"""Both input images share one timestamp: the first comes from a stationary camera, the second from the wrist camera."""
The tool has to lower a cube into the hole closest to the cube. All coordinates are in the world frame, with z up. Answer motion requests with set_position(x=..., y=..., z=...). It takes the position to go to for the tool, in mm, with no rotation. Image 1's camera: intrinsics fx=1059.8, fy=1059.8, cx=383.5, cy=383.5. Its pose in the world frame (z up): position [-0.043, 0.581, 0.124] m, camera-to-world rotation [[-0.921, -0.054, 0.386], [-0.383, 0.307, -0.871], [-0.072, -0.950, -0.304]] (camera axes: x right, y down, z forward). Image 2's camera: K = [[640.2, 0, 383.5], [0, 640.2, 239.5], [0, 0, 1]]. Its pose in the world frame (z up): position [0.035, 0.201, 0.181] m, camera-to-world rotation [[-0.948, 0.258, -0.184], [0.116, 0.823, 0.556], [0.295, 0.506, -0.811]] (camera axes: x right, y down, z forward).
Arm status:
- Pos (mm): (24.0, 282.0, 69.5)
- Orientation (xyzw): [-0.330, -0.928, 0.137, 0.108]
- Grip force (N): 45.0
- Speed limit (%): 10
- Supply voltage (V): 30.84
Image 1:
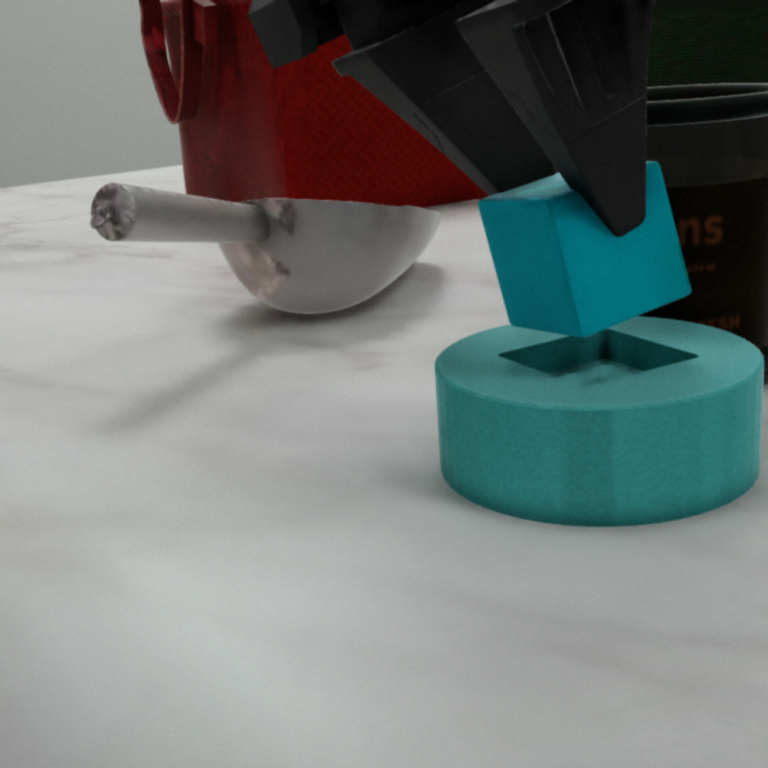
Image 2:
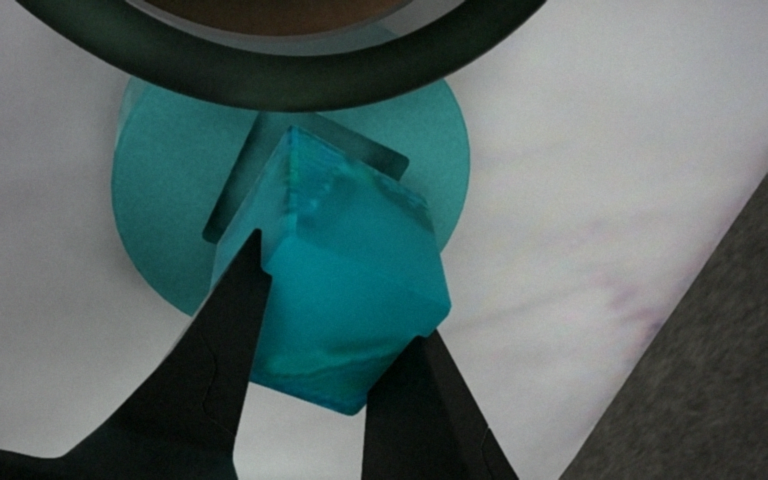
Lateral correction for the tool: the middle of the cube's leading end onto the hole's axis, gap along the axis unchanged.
set_position(x=25.0, y=282.1, z=69.5)
